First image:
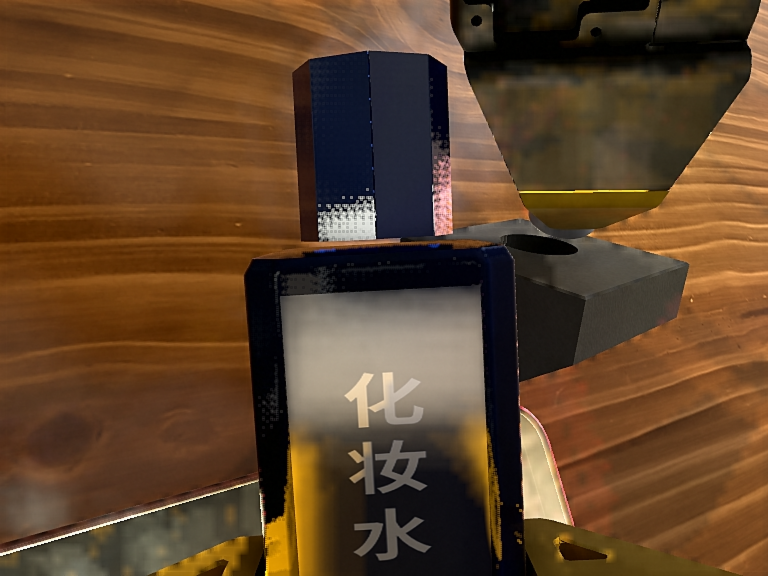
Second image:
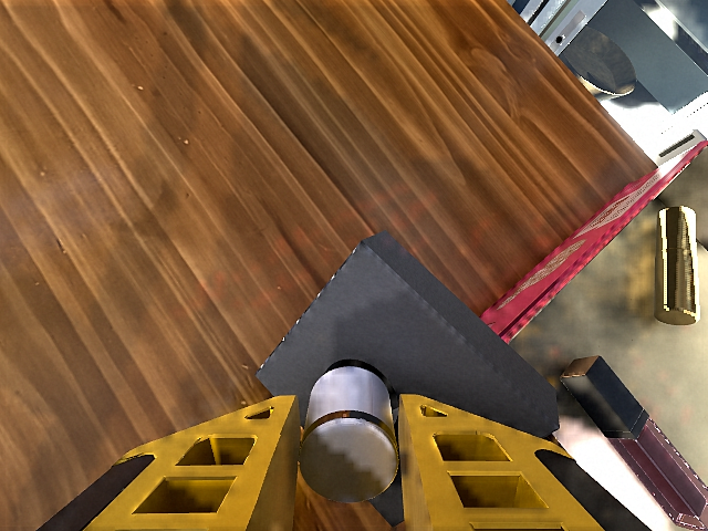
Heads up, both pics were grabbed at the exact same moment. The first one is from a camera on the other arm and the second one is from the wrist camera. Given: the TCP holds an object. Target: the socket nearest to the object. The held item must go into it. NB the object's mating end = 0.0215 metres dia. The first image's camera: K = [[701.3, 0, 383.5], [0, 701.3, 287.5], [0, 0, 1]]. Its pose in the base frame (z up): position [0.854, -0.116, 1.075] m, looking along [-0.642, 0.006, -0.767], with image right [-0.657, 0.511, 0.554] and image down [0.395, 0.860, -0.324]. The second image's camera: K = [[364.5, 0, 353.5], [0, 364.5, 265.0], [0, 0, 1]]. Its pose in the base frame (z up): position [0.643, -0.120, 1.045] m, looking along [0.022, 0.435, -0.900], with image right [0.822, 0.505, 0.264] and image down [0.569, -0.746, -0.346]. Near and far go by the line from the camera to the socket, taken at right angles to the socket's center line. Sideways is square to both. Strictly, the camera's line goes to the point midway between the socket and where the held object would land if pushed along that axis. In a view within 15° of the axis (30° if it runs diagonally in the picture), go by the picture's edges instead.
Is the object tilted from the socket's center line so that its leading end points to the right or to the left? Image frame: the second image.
Left
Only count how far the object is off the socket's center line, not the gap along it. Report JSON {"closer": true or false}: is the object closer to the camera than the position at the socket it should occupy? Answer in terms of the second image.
{"closer": true}
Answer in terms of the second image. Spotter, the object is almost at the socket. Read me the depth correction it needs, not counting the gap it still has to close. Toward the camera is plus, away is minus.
-6 mm
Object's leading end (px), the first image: (562, 219)
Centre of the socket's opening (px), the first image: (538, 244)
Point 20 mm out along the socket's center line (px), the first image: (548, 183)
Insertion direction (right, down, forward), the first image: [-0.10, 0.95, 0.31]
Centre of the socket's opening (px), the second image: (358, 398)
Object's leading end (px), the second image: (349, 400)
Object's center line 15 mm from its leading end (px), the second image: (349, 440)
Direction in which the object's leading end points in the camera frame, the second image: [0.00, -0.28, 0.96]
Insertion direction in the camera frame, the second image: [0.42, -0.23, 0.88]
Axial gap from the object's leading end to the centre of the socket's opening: 10 mm
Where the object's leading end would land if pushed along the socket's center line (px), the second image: (363, 382)
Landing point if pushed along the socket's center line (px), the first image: (556, 247)
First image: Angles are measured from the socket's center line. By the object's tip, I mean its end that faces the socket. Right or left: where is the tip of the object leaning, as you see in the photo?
left
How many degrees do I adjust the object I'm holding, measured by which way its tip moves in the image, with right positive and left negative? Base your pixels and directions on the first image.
2°
